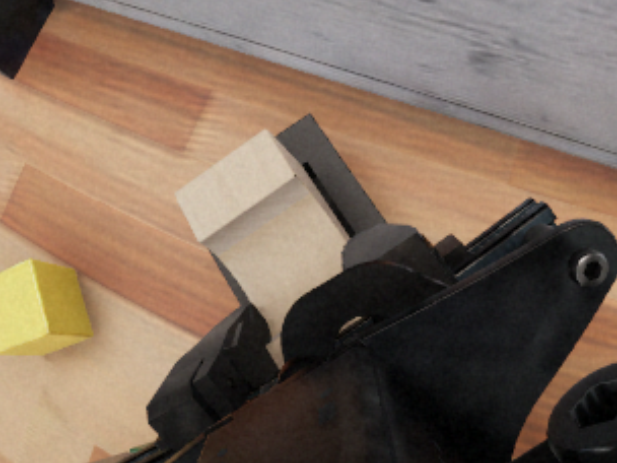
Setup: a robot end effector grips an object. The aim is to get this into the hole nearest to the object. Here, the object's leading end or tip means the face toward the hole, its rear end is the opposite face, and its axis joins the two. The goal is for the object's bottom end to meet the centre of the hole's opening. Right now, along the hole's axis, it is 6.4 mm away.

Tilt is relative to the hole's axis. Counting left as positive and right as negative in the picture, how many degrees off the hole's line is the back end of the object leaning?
5°

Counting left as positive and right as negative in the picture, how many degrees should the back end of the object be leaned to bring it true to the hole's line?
-5°

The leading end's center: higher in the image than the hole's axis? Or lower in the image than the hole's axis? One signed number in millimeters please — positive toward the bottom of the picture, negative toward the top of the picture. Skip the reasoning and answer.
-0.3

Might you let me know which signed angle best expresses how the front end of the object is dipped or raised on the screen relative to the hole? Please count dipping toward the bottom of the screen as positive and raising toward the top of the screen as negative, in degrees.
+3°

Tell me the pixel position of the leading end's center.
[313, 278]

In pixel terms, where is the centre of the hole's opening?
[318, 281]

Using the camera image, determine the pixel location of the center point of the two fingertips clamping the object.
[323, 307]

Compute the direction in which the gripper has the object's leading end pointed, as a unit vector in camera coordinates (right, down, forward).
[0.20, 0.42, 0.88]

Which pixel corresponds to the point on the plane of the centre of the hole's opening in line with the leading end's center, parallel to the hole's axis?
[318, 280]
